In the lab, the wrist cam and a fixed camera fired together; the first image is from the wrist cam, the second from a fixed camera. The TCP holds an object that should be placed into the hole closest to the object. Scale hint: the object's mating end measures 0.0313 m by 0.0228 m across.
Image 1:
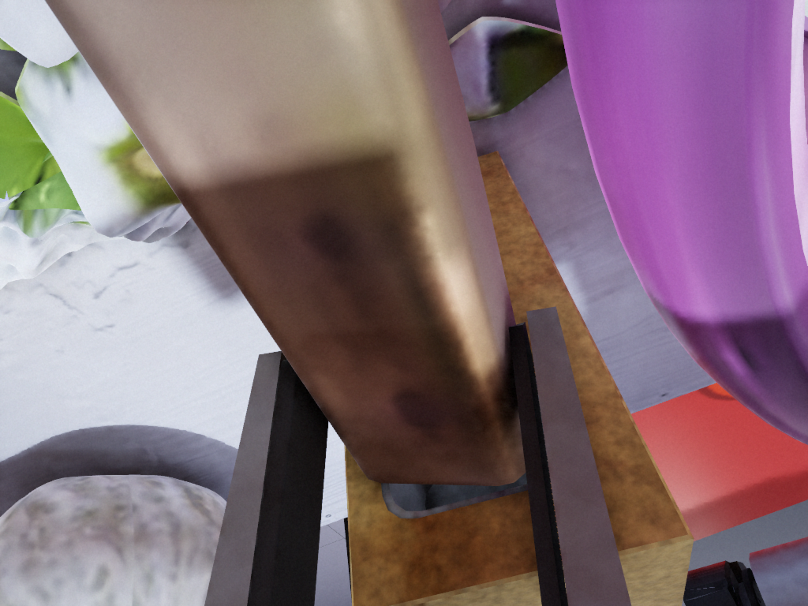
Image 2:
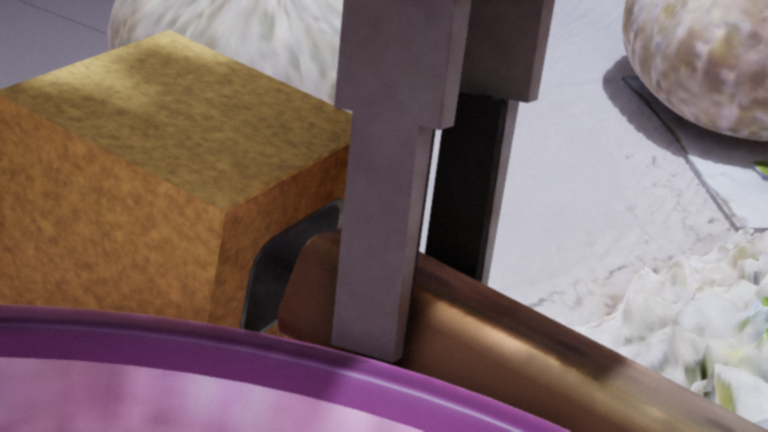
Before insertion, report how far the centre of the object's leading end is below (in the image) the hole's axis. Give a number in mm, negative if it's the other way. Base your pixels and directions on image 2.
-1.8
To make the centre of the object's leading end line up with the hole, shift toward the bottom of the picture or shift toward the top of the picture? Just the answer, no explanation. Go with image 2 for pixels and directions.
Down
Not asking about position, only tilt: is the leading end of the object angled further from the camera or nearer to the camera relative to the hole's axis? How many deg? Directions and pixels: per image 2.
Nearer, 1 degree
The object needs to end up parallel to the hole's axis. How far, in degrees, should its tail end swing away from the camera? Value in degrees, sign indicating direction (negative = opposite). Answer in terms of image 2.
-1
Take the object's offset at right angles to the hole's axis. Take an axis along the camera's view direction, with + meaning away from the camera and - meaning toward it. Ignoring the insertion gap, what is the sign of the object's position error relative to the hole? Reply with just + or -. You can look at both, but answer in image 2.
+
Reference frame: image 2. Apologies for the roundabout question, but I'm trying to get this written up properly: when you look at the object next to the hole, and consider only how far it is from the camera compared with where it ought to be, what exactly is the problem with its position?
It's too far from the camera
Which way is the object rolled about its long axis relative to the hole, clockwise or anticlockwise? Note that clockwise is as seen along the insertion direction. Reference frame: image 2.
Clockwise
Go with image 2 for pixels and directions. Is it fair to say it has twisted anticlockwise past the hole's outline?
No
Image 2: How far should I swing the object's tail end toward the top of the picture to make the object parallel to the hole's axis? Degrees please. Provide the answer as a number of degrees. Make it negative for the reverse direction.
0
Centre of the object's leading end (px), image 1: (447, 430)
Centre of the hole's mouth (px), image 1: (465, 439)
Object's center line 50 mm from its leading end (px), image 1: (352, 218)
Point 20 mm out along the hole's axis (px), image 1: (441, 378)
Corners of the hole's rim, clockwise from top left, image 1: (381, 411), (529, 370), (567, 473), (392, 518)
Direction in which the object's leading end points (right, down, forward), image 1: [0.29, 0.69, 0.67]
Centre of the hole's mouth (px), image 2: (293, 269)
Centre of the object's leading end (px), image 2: (319, 273)
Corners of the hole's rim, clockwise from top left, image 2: (257, 250), (343, 197), (324, 285), (240, 345)
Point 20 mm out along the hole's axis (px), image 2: (372, 310)
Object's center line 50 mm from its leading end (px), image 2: (527, 382)
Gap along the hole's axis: 5.1 mm
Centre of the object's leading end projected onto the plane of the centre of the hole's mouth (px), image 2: (300, 263)
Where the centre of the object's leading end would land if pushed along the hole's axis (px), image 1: (453, 444)
